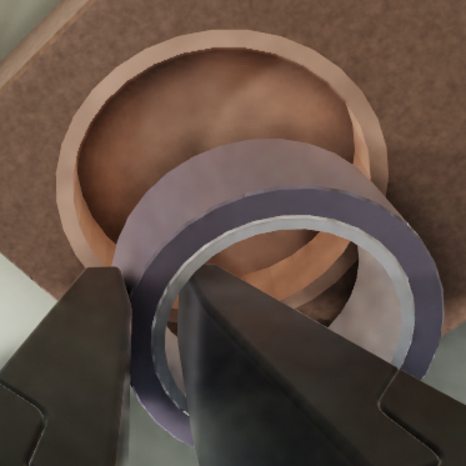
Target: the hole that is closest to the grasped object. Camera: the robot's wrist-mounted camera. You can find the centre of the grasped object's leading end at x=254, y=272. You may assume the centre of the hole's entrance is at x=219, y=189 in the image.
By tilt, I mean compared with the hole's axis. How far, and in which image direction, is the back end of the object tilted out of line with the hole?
6° to the right
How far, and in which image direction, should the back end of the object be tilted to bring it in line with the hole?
6° to the left
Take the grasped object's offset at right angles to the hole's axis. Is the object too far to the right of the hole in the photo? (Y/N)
Y
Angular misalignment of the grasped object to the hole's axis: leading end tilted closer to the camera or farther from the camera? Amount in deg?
farther, 1 deg
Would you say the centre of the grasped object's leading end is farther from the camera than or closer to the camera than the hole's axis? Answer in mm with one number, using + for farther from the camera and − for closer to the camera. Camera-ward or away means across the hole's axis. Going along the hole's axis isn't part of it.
10.8
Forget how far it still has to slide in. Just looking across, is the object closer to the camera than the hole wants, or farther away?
farther away
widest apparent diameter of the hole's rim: 298 px
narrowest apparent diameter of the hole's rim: 263 px
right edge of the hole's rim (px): x=369, y=157
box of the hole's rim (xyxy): [73, 47, 370, 313]
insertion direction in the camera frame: [0.07, -0.45, 0.89]
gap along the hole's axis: 3.6 mm
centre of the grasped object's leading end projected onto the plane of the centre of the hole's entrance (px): x=250, y=258
